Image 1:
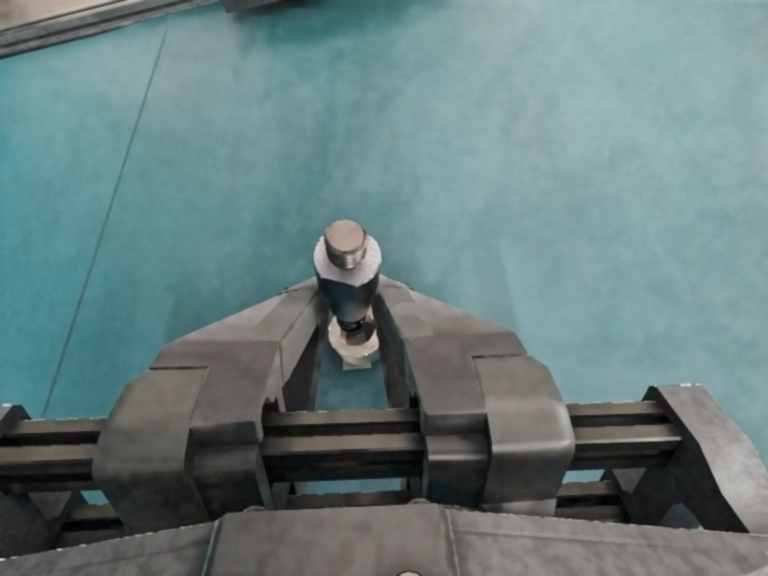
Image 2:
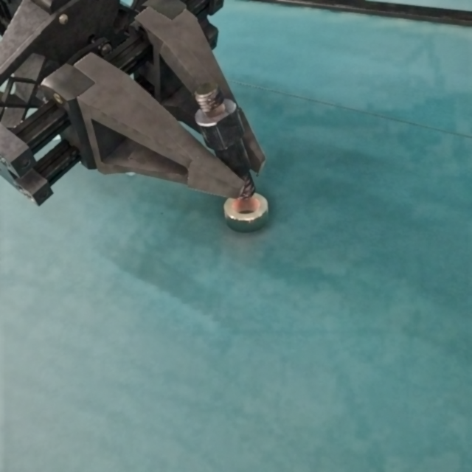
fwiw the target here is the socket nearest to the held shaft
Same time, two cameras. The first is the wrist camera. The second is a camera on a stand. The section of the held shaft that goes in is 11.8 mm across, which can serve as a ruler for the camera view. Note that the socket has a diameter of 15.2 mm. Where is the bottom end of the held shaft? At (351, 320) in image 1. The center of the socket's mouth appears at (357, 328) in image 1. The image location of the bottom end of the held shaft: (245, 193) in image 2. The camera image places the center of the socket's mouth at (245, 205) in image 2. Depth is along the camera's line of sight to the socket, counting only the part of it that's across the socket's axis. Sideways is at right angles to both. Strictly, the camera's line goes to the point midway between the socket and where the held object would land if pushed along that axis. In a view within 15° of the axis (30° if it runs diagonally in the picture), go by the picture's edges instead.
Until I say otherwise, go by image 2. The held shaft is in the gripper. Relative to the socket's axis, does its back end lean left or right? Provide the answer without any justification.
Left
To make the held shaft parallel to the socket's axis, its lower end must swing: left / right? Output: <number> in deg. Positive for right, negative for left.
-12
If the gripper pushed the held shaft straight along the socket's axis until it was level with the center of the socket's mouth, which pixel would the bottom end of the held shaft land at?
(246, 205)
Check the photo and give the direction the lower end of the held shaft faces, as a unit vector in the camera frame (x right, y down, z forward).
[0.28, 0.61, 0.74]
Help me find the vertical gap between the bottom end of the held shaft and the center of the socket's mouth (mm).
8
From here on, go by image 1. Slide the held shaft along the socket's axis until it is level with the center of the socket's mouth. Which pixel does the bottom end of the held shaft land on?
(356, 328)
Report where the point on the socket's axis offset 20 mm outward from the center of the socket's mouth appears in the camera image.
(344, 308)
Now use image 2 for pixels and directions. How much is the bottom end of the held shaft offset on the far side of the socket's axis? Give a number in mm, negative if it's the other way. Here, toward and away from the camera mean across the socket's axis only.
0
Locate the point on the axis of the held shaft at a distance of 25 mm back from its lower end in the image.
(232, 159)
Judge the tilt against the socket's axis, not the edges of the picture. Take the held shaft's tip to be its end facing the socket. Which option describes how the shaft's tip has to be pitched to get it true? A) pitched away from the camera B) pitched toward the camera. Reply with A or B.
B
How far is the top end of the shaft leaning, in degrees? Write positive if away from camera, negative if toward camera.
-7°
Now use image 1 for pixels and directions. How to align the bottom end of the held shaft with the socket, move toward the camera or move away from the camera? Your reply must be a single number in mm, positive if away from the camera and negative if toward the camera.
0
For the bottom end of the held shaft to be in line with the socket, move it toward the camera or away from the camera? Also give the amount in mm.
0 mm
